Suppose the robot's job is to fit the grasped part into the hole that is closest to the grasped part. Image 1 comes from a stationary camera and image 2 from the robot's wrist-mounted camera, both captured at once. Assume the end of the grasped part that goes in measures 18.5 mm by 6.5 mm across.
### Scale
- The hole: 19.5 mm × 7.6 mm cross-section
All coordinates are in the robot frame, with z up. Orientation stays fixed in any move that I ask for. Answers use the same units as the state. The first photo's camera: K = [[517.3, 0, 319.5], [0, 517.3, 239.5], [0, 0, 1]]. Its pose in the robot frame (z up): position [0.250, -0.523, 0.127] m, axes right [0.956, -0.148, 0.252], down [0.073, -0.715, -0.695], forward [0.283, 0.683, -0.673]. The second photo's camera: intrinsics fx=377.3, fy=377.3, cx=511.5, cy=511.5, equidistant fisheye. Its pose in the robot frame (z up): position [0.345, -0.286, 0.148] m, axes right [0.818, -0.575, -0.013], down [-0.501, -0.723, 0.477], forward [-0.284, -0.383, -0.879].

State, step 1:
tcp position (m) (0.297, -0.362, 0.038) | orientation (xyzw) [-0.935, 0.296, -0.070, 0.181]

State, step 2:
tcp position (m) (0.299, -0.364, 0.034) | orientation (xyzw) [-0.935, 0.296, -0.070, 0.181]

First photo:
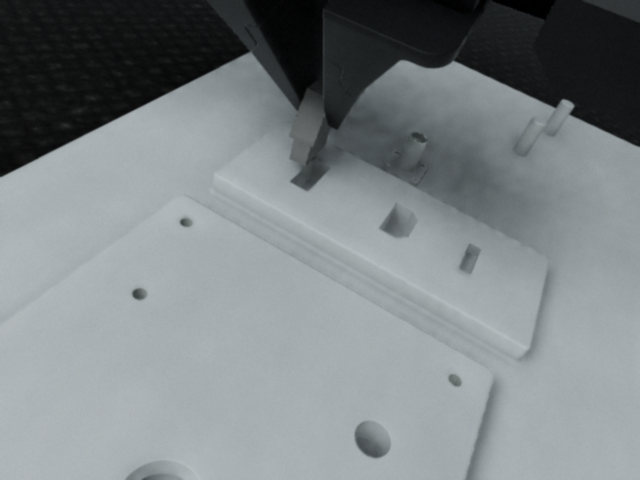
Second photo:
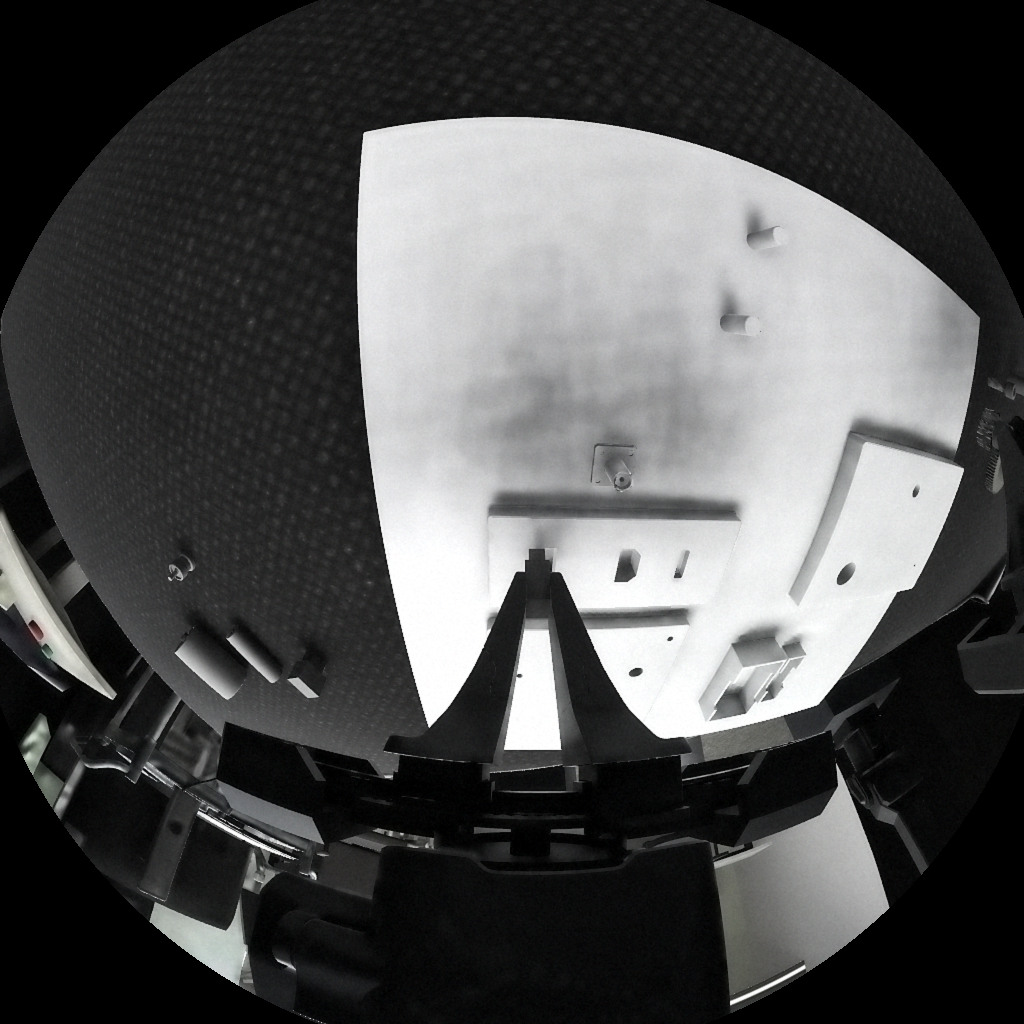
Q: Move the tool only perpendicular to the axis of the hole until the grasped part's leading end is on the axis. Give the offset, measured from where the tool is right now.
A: (0.002, -0.006, 0.000)
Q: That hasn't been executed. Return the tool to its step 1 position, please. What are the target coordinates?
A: (0.297, -0.362, 0.038)
